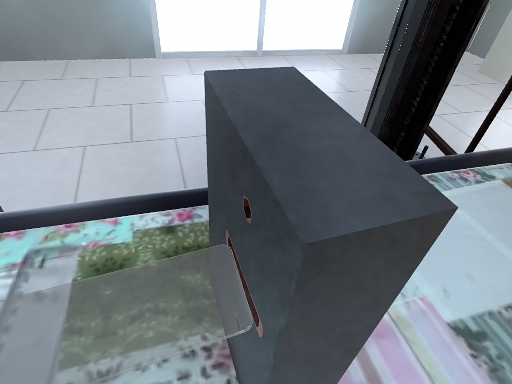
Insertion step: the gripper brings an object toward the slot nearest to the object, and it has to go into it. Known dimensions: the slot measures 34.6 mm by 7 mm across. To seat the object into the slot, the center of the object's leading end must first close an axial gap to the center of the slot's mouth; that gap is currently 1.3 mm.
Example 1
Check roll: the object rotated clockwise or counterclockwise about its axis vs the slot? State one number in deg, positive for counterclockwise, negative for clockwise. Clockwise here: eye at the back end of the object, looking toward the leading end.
-12
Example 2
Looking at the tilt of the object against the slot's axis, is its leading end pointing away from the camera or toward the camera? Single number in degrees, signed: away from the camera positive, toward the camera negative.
-5
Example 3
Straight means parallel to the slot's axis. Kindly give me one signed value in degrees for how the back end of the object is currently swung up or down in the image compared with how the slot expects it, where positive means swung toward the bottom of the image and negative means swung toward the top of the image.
+2°
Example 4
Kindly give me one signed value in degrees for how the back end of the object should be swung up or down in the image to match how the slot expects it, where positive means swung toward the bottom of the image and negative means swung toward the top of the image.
-2°
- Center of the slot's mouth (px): (241,278)
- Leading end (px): (241,282)
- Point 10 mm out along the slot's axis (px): (212,285)
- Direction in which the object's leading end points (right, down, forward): [0.95, -0.21, 0.23]
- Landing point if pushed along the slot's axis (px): (245,281)
